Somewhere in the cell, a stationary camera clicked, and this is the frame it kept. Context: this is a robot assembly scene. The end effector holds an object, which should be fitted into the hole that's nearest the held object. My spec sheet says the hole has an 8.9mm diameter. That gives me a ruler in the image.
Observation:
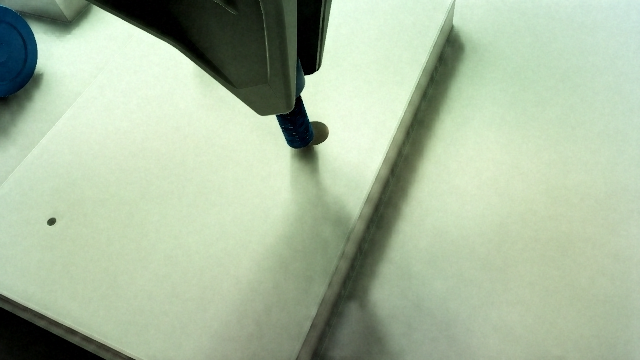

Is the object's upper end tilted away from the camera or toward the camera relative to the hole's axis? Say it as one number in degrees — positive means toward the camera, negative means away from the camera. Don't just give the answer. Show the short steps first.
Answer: If it were straight, the object would be seen about 40° from end-on
It's seen about 43° from end-on
Its upper end leans 43 - 40 = 3° away from the camera, so its leading end points toward the camera
Answer: -3

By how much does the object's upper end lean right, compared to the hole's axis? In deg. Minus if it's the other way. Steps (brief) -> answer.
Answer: Leading end at x=300, y=138
10 mm back along its center line: x=291, y=114
If it were straight, that would be at x=294, y=115
The difference has a component of 2.7 px left
At about 3.7 px/mm, that's 2.7 / 3.7 = 0.7 mm
Its upper end leans asin(0.7 / 10) = 4° that way, so its leading end points right
Answer: -4

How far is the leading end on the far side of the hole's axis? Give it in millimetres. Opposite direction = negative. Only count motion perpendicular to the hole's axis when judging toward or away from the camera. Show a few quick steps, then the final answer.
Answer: Leading end at x=300, y=138, hole at x=313, y=132
Gap along the axis ≈ 3.1 mm
Pushed straight in, it lands at x=301, y=144
Its miss has a component of 9.2 px toward the camera
Scale that way ≈ 2.64 px/mm
Offset = 9.2 / 2.64 = 3.5 mm
Answer: -3.5

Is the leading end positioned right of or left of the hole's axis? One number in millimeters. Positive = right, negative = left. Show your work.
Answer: Leading end at x=300, y=138, hole at x=313, y=132
Gap along the axis ≈ 3.1 mm
Pushed straight in, it lands at x=301, y=144
Its miss has a component of 13.9 px left
Scale that way ≈ 3.4 px/mm
Offset = 13.9 / 3.4 = 4.1 mm
Answer: -4.1
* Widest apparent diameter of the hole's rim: 30 px
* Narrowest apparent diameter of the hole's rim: 23 px
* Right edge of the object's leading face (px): x=314, y=134
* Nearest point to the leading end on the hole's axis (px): x=312, y=126
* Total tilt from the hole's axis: 5°
